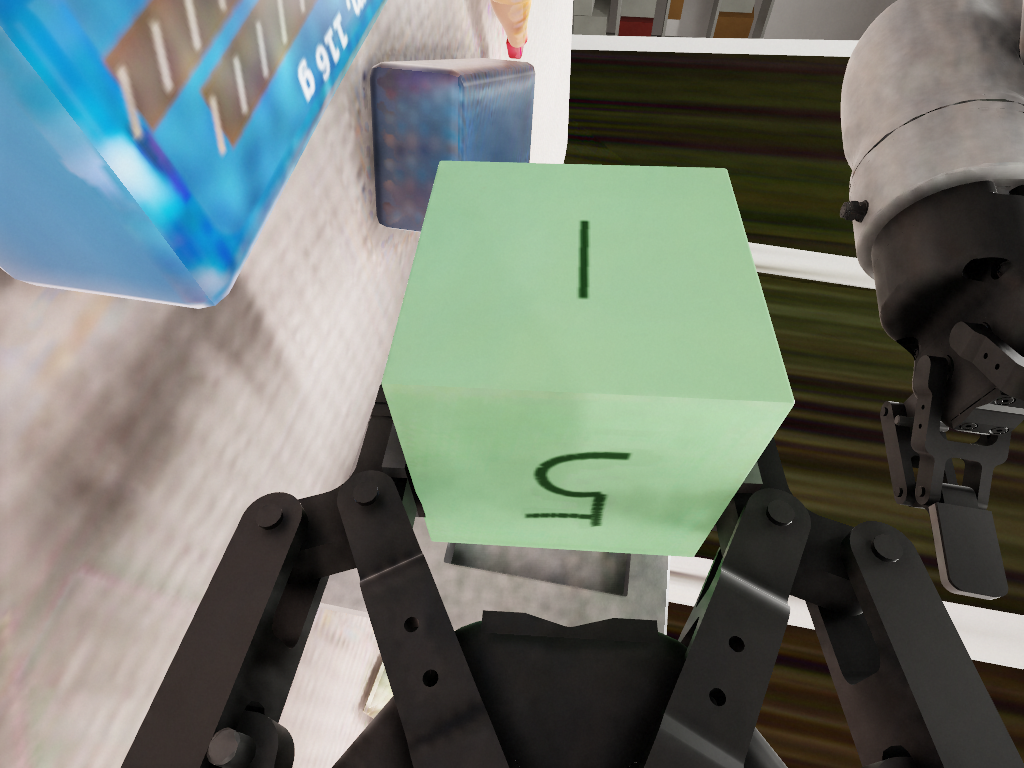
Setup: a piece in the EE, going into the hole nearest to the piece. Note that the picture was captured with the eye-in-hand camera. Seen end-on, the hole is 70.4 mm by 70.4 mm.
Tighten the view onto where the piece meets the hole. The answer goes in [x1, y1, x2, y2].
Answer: [280, 198, 850, 768]
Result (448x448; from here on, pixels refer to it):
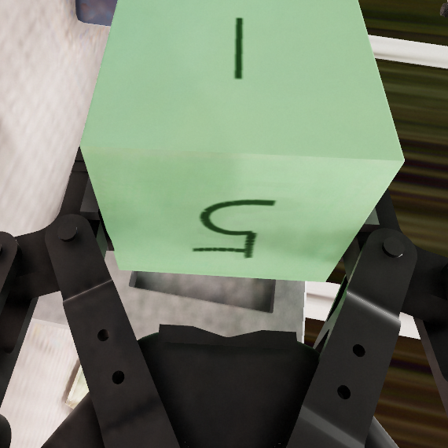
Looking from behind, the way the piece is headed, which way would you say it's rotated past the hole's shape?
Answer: Counterclockwise.
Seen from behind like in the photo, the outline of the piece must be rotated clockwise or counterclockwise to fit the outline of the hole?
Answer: clockwise
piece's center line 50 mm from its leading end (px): (232, 98)
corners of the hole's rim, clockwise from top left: (158, 161), (284, 179), (273, 313), (128, 286)
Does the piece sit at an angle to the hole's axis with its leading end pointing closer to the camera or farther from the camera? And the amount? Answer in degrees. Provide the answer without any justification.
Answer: closer, 8°
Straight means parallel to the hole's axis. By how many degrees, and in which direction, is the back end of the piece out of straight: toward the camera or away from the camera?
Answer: 8°, away from the camera
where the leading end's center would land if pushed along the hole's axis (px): (219, 243)
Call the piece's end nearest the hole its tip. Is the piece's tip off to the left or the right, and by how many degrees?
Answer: The left, 2°
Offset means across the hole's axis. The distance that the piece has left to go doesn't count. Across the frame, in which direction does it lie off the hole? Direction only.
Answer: right
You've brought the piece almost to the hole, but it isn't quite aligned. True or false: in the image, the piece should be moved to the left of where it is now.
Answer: True
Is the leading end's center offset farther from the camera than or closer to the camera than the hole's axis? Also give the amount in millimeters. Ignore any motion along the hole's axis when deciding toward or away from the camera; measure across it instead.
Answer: closer, 6.6 mm
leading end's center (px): (222, 189)
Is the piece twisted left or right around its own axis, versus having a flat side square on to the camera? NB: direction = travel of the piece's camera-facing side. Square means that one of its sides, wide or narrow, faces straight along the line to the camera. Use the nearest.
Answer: right
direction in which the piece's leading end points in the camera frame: [0.01, 0.61, 0.79]
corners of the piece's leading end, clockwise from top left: (143, 117), (304, 124), (325, 283), (118, 270)
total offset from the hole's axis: 8.1 mm
